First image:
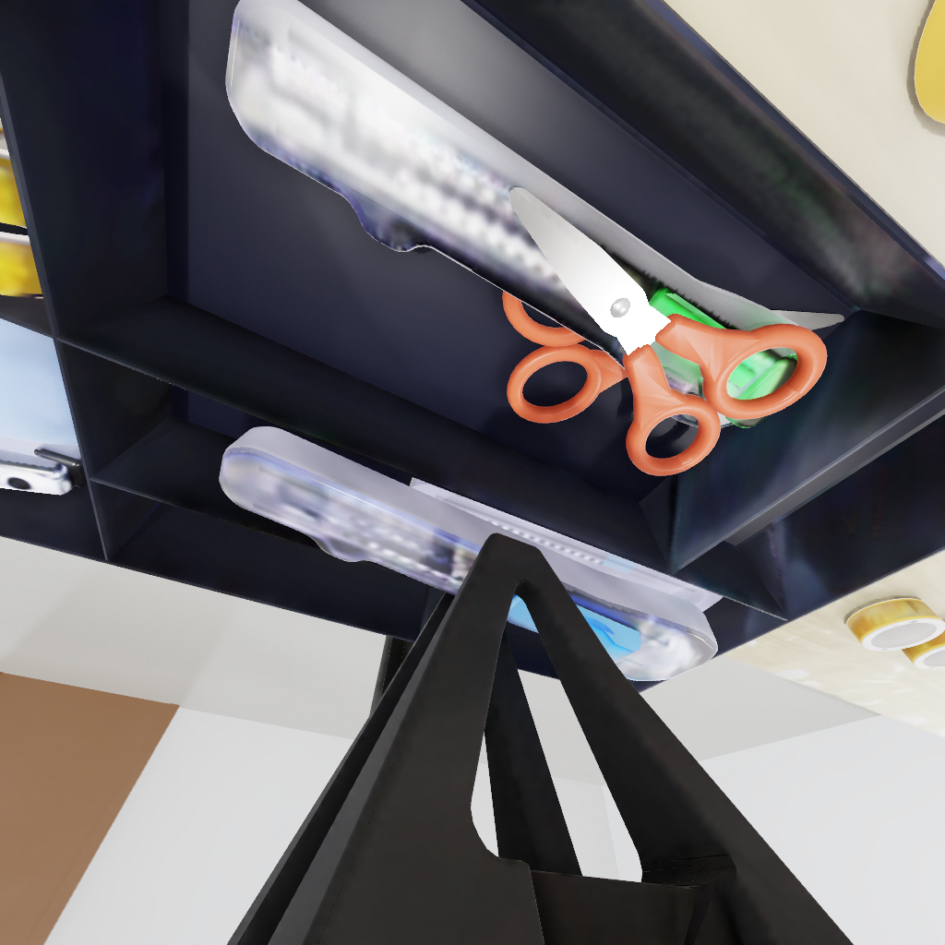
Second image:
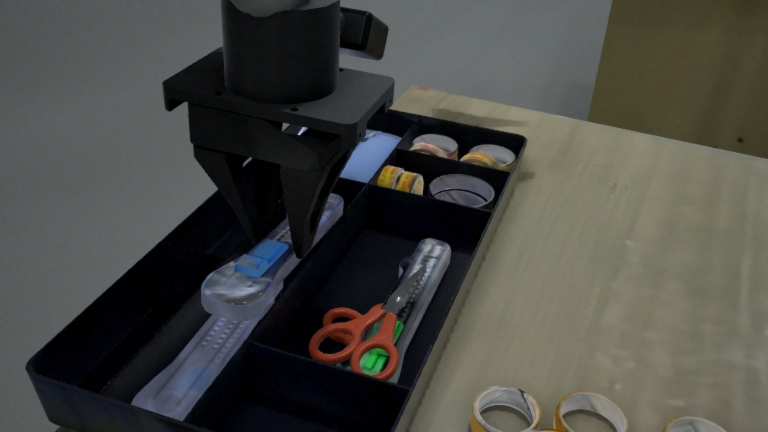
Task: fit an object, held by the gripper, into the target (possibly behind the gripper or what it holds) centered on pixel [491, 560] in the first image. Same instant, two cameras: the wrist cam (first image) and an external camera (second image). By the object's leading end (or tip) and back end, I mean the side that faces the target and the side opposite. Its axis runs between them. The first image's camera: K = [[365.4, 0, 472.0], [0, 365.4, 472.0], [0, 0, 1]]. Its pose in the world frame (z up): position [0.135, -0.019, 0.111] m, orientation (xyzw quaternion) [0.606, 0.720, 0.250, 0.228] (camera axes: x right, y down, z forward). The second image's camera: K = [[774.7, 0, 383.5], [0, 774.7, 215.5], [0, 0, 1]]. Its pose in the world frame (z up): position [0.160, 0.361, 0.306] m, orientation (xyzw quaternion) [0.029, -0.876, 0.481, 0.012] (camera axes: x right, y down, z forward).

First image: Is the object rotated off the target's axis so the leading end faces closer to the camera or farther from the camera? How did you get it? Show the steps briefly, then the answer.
If it were straight, the object would be seen about 53° from end-on
It's seen about 50° from end-on
Its back end leans 53 - 50 = 3° closer to the camera, so its leading end points farther from the camera
Final answer: farther
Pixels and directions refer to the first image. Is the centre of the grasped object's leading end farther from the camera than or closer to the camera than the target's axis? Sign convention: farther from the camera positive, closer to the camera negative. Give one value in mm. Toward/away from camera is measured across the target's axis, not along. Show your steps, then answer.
The first image: leading end at [484, 561], target at [491, 560]
The second image: leading end at [278, 252], target at [259, 268]
Let g be the gap along the axis, d the offset away from the first image's camera, and s the offset to the right in the first image
s ≈ -2.5 mm
In the first image it looks 0.4 mm out along the axis: 0.8 g + 0.6 d + 0.01 s = 0.4
In the second image it looks 11.2 mm across the axis (right is positive): -1.0 d = 11.2
Solving: g = 8.9 mm, d = -11.2 mm
Final answer: -11.2
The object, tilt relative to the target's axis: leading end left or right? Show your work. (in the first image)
Leading end at [484, 561]
10 mm back along its center line: [480, 590]
If it were straight, that would be at [484, 591]
The difference has a component of 3.3 px left
At about 3.64 px/mm, that's 3.3 / 3.64 = 0.9 mm
Its back end leans asin(0.9 / 10) = 5° that way, so its leading end points right
Final answer: right
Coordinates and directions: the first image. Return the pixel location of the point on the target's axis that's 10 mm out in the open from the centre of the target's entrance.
[492, 586]
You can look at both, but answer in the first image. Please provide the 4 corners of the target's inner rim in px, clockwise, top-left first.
[58, 340], [785, 619], [694, 662], [89, 478]
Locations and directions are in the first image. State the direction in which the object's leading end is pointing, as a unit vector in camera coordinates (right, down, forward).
[0.12, -0.59, 0.80]
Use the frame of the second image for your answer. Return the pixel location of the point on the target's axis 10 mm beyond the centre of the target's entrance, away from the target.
[258, 254]
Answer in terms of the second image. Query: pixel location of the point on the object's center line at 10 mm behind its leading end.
[279, 237]
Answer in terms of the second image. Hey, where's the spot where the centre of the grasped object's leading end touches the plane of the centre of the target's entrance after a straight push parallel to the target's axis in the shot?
[278, 265]
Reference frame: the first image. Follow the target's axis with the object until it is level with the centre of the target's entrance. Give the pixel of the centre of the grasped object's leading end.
[484, 538]
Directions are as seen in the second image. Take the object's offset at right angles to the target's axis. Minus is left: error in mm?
11.2 mm
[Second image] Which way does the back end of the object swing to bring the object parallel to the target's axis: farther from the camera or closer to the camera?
closer
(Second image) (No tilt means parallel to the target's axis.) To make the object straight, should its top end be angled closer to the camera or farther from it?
It should be angled closer to the camera.
